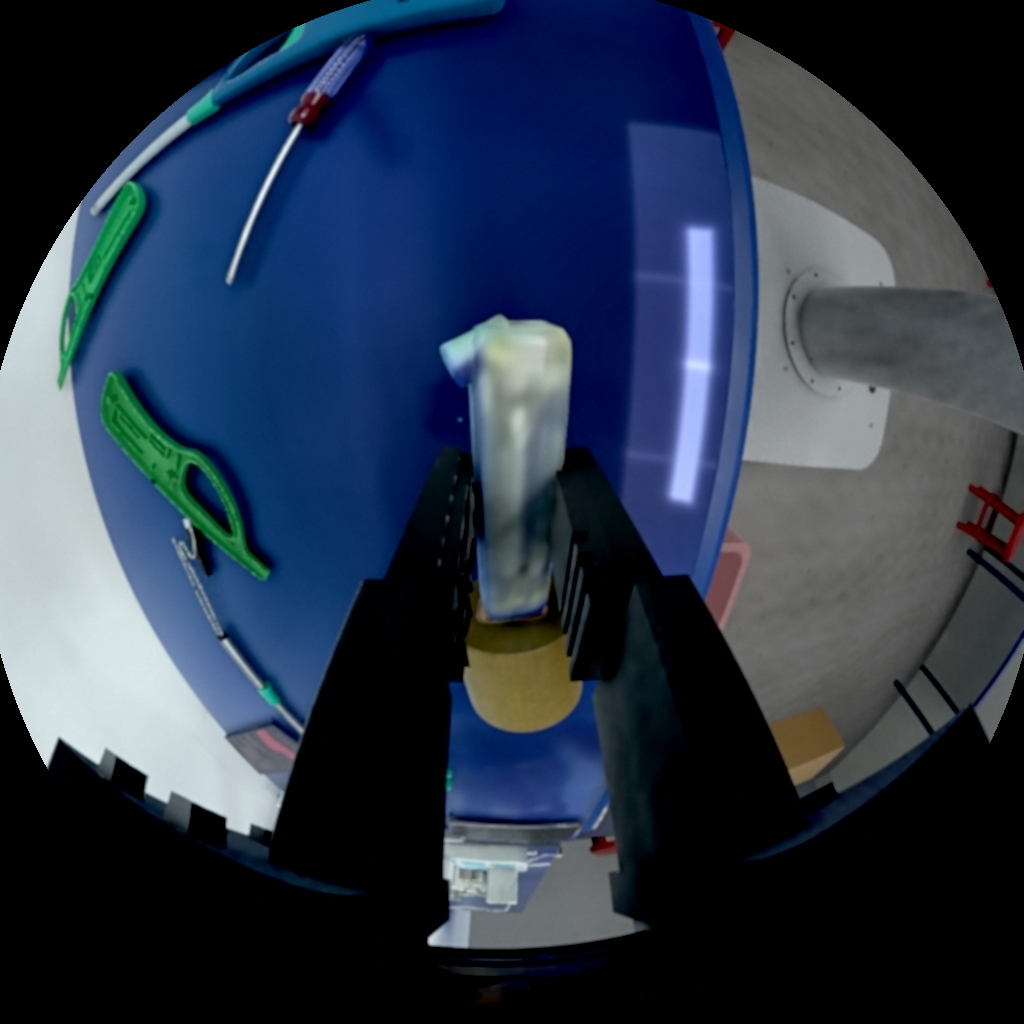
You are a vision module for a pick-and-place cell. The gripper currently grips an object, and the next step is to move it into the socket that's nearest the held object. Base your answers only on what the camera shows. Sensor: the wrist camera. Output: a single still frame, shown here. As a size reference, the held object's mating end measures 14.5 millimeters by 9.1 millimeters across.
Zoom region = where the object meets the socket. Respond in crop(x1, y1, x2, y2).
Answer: crop(350, 420, 640, 710)
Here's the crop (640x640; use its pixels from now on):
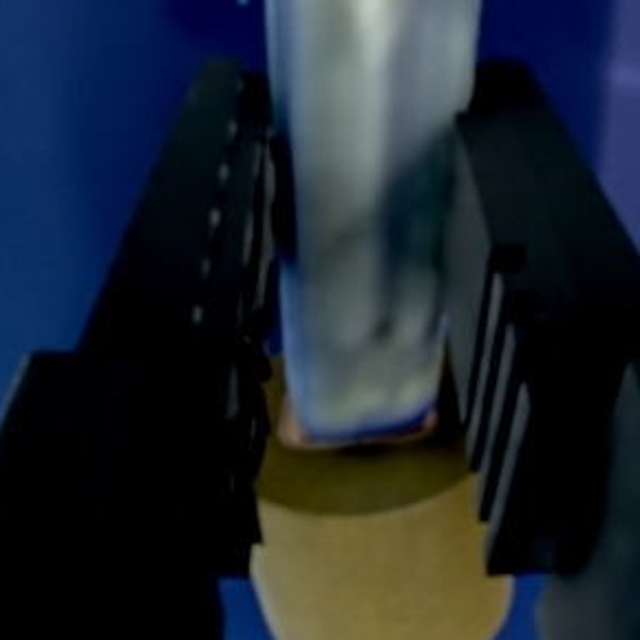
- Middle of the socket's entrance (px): (359, 410)
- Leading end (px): (360, 414)
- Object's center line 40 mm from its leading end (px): (365, 73)
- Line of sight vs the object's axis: 38.5°
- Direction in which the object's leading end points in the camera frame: [-0.01, 0.80, 0.59]
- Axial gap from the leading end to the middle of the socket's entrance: 1.4 mm
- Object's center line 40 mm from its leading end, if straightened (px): (305, 41)
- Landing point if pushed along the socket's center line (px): (362, 424)
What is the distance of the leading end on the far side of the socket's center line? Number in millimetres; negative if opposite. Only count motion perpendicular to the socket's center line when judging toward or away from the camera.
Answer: -2.5
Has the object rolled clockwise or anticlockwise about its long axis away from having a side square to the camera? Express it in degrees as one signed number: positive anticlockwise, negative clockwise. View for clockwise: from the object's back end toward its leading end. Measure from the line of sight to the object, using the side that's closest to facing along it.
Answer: 12.8
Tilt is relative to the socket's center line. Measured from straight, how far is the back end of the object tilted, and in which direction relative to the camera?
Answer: 12.6°, toward the camera
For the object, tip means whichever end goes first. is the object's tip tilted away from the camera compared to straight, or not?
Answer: yes
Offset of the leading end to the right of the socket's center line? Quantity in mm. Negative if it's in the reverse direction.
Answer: 0.0
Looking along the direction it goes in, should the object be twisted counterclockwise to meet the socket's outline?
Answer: No.
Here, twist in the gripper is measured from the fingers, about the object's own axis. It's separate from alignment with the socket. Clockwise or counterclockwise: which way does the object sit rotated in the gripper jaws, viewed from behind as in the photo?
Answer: Counterclockwise
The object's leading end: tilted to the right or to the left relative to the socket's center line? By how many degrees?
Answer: Left, 5.9°
